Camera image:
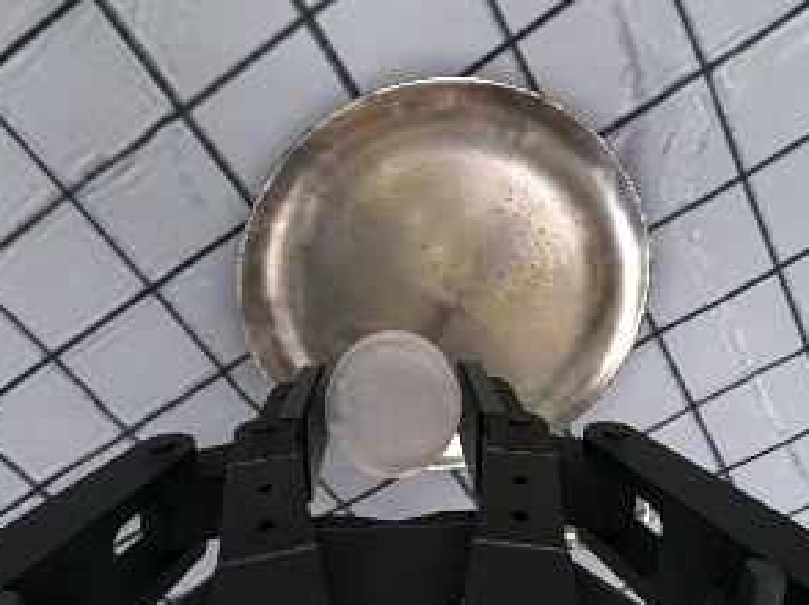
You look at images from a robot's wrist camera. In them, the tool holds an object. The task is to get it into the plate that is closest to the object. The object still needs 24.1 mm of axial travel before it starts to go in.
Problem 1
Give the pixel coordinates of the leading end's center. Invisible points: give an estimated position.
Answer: (393, 393)
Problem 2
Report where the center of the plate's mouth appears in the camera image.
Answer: (450, 301)
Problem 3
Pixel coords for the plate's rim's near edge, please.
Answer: (430, 85)
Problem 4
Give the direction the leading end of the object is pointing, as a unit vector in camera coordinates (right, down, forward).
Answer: [-0.05, -0.10, 0.99]
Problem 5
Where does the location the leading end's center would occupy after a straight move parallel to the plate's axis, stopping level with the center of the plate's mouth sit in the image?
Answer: (393, 357)
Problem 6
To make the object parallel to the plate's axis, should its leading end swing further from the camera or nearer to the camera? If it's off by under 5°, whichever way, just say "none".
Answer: nearer
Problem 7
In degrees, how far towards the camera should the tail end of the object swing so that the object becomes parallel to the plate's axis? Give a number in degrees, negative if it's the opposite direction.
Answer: -16
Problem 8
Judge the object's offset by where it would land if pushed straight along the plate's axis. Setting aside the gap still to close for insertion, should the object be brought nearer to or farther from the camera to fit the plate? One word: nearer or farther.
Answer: nearer
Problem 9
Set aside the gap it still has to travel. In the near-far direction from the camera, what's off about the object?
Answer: It's too far from the camera.
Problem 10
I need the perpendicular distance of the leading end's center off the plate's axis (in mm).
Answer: 28.5 mm
